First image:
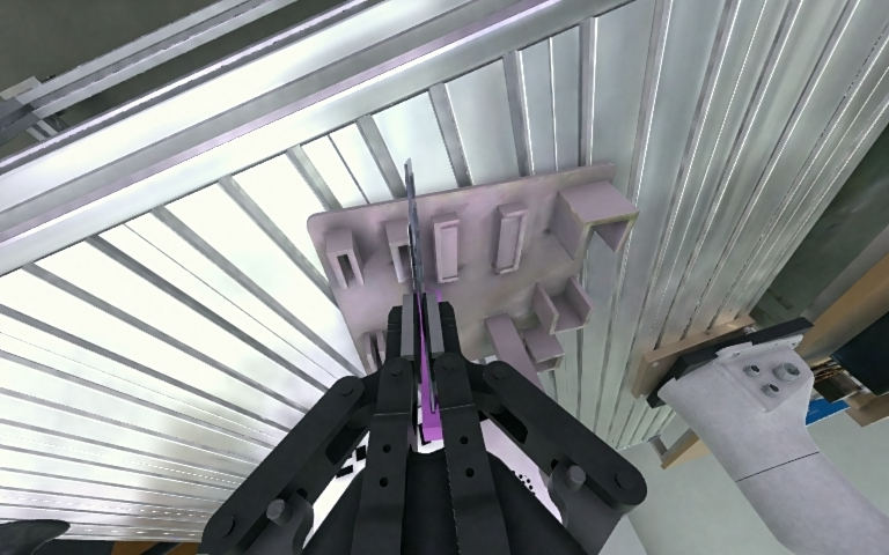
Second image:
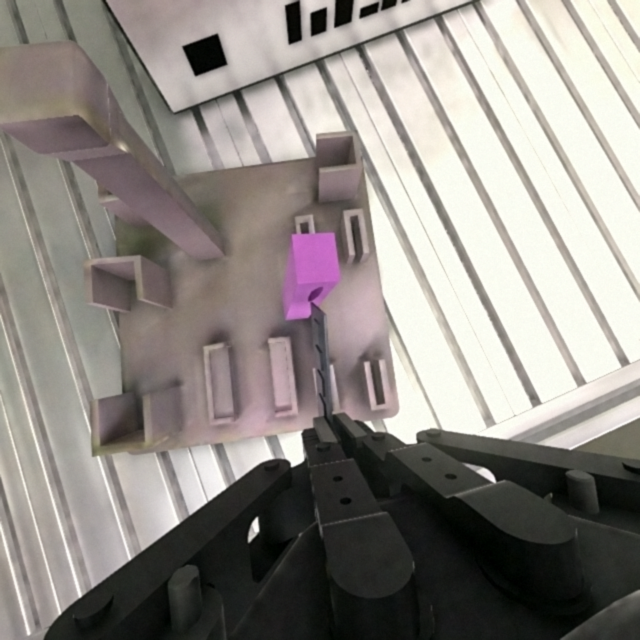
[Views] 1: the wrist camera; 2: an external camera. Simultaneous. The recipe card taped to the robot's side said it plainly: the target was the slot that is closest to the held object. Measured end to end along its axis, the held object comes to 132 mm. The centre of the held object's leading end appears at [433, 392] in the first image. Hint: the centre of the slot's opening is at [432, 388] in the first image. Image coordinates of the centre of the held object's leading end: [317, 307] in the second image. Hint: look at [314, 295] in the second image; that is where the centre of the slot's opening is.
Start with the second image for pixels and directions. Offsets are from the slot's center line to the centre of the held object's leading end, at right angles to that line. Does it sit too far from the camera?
No.

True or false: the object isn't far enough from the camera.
True

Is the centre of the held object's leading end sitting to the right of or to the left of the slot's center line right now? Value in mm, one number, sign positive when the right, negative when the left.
+0.7

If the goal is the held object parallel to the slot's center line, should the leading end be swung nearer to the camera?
no

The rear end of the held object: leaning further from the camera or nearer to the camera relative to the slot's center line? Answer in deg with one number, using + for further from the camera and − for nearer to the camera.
+22

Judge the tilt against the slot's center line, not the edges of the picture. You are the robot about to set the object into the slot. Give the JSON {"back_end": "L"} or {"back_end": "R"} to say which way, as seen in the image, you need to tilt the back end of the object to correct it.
{"back_end": "R"}

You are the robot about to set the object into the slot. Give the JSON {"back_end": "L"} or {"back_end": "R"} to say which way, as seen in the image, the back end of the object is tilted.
{"back_end": "L"}
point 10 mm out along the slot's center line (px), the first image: [431, 381]
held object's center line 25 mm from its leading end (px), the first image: [429, 359]
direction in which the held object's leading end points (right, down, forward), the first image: [0.07, 0.91, 0.42]
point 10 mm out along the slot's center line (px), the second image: [316, 314]
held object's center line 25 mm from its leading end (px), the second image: [320, 357]
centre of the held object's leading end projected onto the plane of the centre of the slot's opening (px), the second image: [315, 292]
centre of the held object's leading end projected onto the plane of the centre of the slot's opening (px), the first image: [433, 398]

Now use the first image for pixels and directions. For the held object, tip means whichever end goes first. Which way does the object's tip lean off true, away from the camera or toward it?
Toward
